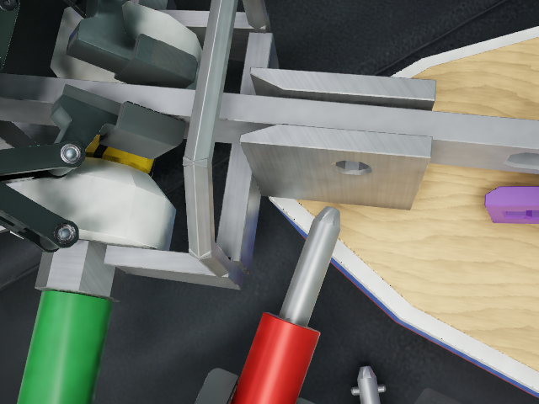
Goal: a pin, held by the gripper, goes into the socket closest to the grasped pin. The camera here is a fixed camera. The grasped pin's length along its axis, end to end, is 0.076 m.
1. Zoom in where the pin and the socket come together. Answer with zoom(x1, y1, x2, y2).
zoom(200, 110, 410, 320)
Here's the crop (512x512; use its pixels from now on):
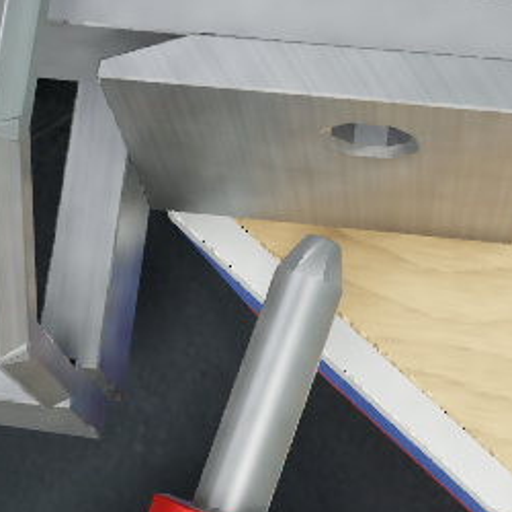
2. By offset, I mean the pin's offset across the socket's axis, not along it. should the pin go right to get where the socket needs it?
yes
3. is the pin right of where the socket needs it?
no
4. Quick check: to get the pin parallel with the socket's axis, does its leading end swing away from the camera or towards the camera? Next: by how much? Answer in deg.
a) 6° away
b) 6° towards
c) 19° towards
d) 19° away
a
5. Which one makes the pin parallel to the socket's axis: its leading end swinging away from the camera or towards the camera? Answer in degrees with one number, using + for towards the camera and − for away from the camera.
-6
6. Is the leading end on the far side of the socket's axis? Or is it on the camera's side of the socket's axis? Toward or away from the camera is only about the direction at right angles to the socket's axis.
far side
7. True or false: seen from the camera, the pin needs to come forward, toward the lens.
True
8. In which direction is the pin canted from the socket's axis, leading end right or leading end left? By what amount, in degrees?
right, 13°
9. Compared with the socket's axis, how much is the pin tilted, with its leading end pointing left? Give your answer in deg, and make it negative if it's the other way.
-13
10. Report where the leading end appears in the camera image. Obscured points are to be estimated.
(324, 239)
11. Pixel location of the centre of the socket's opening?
(370, 140)
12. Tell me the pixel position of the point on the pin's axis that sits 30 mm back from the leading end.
(236, 489)
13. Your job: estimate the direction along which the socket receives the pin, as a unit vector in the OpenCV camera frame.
[0.14, -0.96, 0.26]
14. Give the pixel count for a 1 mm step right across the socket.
8.8
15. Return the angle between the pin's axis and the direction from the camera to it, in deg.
82°
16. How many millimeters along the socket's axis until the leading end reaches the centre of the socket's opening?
11.4 mm
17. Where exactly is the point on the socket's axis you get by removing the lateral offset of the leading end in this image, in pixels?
(360, 236)
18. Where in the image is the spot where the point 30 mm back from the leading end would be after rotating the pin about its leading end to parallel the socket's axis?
(294, 502)
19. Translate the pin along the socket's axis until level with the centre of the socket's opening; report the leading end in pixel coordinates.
(335, 145)
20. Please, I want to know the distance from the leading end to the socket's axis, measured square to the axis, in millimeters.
5.2 mm
